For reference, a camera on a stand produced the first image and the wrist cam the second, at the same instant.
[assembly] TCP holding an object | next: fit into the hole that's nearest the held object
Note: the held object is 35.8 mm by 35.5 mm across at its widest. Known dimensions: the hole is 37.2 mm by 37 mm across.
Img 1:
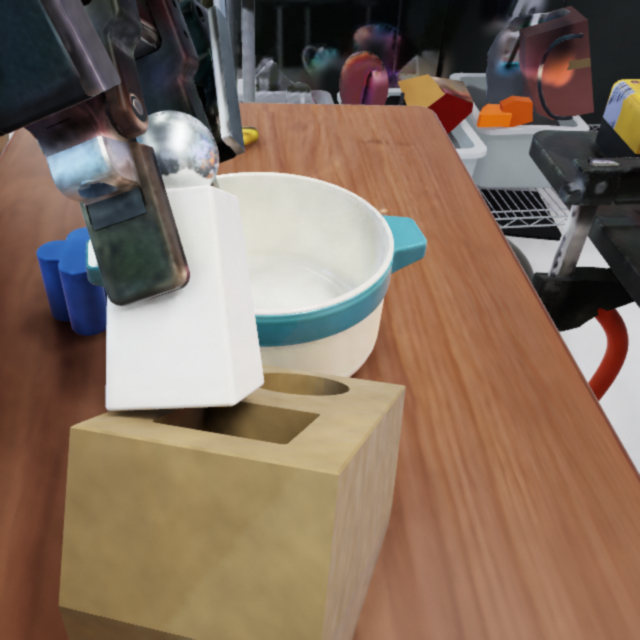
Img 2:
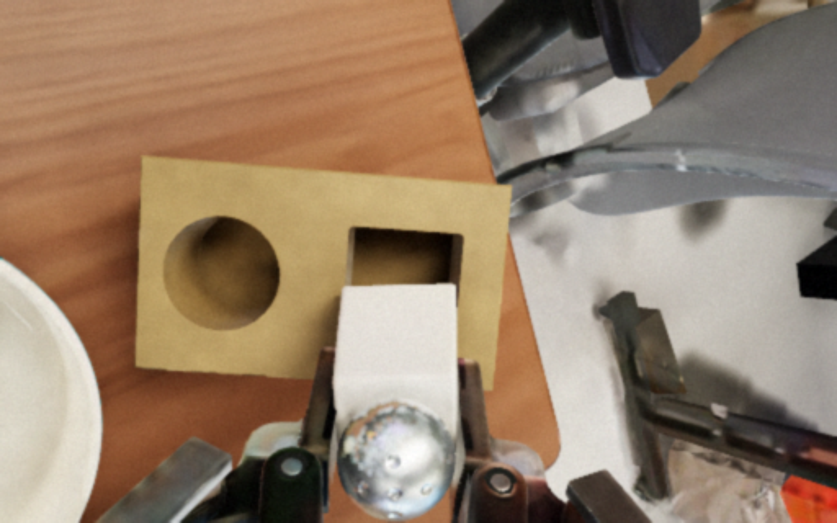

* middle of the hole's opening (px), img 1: [241, 417]
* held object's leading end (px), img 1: [190, 397]
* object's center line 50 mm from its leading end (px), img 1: [176, 220]
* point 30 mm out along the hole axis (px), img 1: [251, 311]
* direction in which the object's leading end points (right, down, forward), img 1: [0.07, 1.00, 0.06]
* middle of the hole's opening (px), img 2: [402, 287]
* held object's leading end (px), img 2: [400, 336]
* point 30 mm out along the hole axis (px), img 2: [404, 303]
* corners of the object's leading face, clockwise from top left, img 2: [341, 284], [455, 282], [455, 385], [347, 388]
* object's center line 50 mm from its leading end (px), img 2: [397, 417]
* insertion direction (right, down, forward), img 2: [-0.04, -0.11, 0.99]
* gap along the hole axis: 3 mm
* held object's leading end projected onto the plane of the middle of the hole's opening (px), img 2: [400, 334]
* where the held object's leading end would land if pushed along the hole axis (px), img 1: [189, 409]
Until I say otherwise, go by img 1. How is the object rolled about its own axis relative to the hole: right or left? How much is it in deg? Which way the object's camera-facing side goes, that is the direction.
right, 6°
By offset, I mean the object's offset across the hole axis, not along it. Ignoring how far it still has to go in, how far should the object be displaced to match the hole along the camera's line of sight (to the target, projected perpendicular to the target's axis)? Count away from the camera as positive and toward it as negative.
-5 mm
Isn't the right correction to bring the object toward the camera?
Yes
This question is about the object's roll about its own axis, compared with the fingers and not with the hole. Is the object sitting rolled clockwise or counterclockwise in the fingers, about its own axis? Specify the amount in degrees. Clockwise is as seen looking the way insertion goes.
counterclockwise, 7°
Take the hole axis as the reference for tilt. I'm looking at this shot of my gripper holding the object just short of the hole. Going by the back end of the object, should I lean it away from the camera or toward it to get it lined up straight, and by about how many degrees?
Toward the camera, 4°
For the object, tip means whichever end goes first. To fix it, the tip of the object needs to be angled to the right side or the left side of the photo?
It needs to be angled to the left side.
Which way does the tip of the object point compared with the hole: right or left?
Right
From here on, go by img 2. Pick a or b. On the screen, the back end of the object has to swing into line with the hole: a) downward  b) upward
b
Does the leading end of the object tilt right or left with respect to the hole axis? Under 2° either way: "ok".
ok
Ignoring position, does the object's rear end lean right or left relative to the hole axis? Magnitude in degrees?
left, 1°
